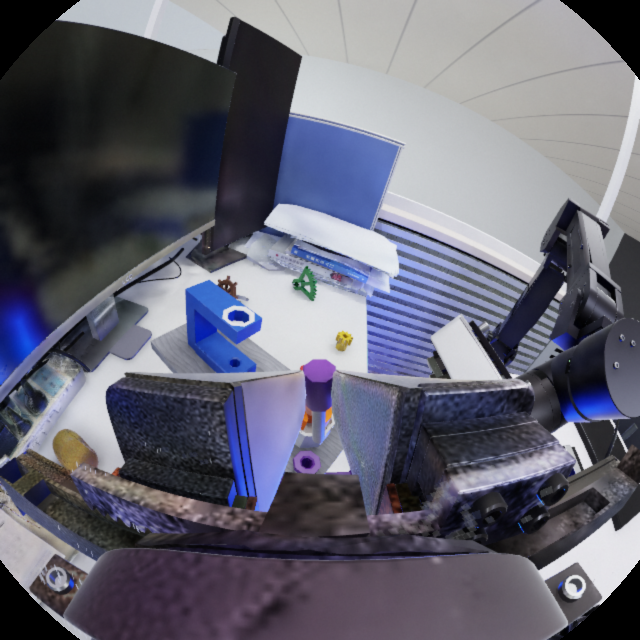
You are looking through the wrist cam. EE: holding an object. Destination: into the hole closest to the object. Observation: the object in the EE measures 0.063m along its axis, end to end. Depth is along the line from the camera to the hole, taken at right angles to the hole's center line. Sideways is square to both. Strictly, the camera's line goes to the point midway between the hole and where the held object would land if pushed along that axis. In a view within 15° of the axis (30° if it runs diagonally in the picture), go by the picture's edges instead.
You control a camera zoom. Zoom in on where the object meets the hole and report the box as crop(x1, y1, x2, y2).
crop(260, 390, 360, 490)
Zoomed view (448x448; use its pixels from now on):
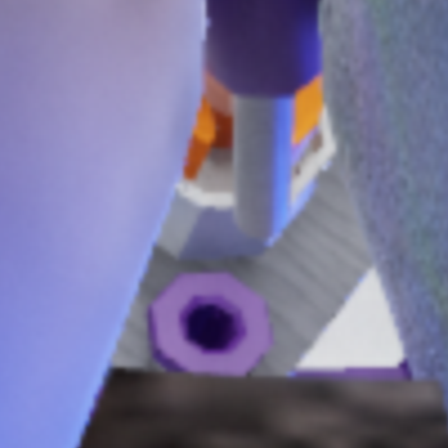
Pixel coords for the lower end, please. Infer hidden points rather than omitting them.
[261, 227]
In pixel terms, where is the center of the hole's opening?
[212, 324]
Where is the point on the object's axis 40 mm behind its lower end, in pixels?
[264, 54]
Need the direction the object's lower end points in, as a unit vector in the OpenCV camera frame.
[-0.01, 0.80, 0.61]
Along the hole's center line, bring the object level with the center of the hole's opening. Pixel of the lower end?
[211, 314]
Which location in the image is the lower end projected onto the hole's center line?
[263, 238]
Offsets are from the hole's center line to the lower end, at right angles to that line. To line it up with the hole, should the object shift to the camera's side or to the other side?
the camera's side
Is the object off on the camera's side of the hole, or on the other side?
the other side
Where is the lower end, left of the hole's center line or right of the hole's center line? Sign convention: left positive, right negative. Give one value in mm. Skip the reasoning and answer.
0.9
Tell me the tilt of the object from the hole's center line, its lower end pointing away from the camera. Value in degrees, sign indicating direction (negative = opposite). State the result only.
7
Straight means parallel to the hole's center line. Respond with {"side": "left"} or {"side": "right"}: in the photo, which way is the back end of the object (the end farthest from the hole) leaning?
{"side": "left"}
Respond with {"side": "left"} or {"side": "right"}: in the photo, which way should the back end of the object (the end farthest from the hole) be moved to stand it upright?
{"side": "right"}
